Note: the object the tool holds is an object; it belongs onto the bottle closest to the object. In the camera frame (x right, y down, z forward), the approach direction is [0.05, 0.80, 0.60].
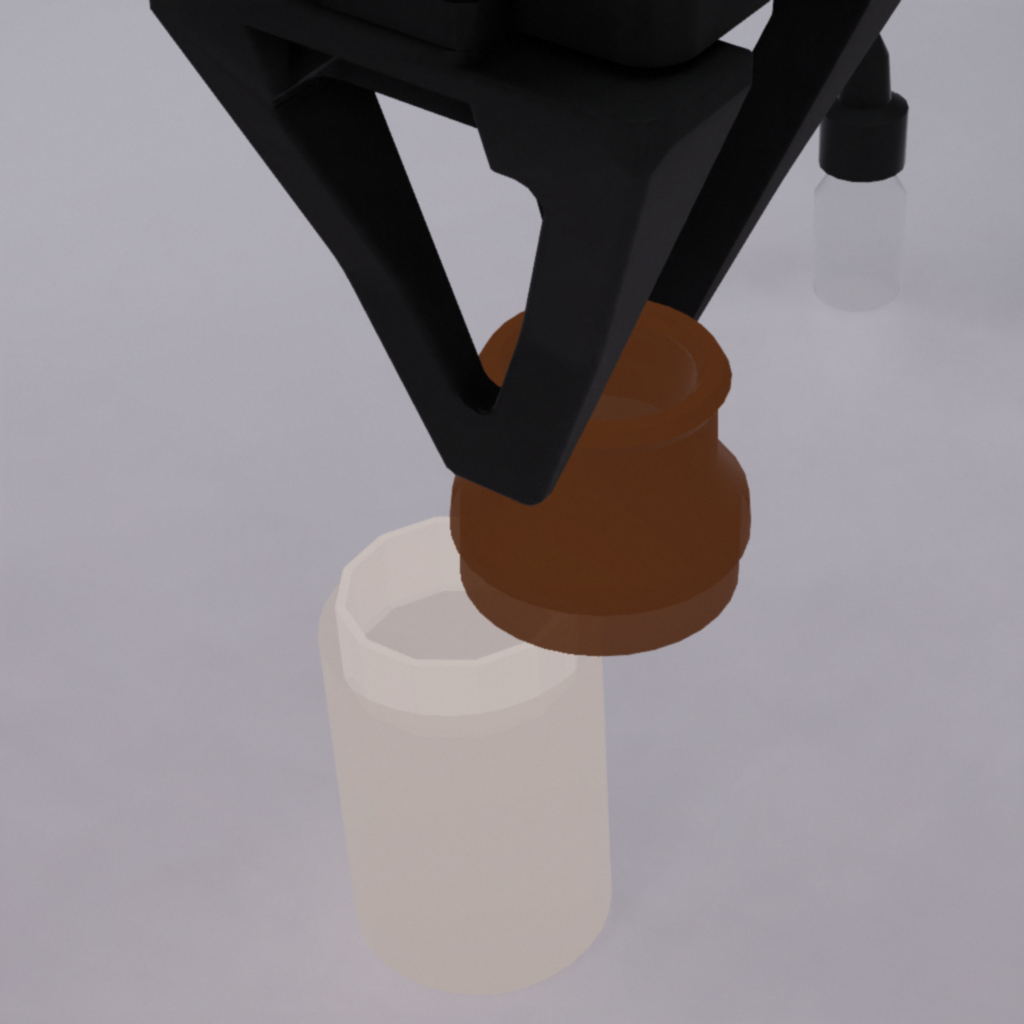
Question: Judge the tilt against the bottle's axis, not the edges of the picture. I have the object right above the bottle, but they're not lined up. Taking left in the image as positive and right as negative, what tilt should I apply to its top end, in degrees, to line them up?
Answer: 3°
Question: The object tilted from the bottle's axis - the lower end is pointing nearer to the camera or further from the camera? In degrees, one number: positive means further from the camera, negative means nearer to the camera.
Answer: 1
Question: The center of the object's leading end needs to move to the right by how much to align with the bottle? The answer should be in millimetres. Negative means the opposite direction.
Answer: -20.3
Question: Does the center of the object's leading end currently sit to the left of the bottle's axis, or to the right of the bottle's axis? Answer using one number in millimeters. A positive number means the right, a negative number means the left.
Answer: 20.3
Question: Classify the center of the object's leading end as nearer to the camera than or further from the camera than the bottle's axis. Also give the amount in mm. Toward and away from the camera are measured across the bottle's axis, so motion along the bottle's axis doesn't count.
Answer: nearer, 8.0 mm
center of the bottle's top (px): [456, 588]
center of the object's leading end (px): [599, 563]
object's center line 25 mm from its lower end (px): [602, 416]
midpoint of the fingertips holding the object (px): [564, 417]
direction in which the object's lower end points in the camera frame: [0.01, 0.79, 0.61]
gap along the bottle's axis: 9.3 mm
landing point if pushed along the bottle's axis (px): [601, 615]
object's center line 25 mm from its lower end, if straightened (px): [593, 415]
